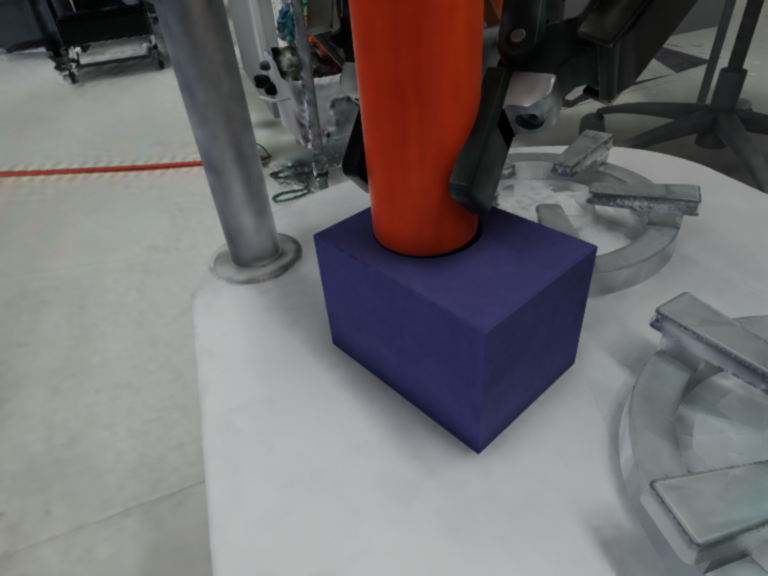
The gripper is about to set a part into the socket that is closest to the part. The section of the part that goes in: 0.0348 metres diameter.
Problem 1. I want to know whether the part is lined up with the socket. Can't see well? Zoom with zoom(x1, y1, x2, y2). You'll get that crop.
zoom(150, 0, 600, 450)
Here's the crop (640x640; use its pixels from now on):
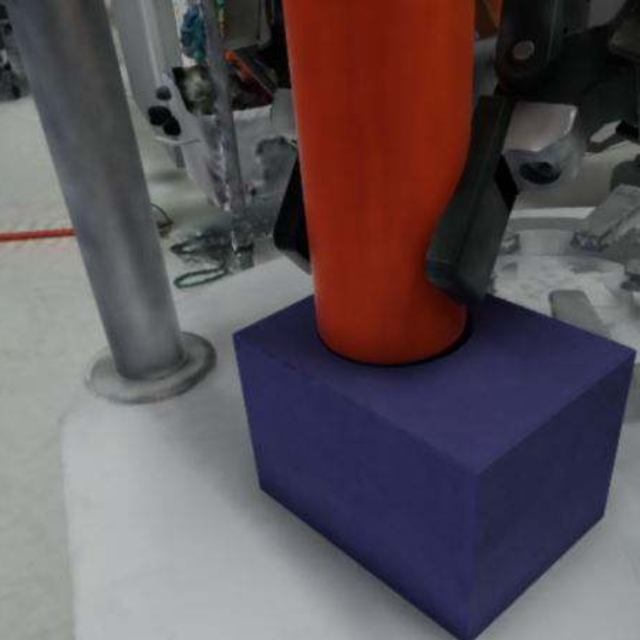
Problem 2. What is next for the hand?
Shift the part 3 mm away from the viewer. Then slide it straight in.
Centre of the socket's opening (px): (394, 323)
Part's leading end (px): (391, 326)
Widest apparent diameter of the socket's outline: 157 px
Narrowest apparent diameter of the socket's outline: 80 px
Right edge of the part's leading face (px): (465, 322)
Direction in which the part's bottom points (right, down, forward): [0.08, 0.79, 0.60]
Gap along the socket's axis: 1 mm
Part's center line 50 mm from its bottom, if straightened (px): (384, 106)
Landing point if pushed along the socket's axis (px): (391, 329)
